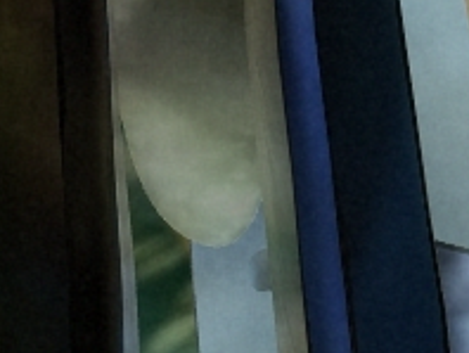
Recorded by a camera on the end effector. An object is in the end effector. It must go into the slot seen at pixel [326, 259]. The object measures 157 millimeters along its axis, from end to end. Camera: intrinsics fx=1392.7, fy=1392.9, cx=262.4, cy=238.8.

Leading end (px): (214, 241)
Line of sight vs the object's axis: 26.9 degrees
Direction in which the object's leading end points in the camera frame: [0.01, 0.45, 0.89]
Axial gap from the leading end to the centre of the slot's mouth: 6.5 mm
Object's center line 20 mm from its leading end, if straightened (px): (178, 130)
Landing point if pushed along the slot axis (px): (223, 271)

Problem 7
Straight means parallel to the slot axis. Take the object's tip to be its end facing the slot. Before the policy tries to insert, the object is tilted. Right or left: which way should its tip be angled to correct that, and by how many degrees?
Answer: Right, 5.5 degrees

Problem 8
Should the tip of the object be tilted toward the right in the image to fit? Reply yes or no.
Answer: yes
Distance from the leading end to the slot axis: 9.9 mm
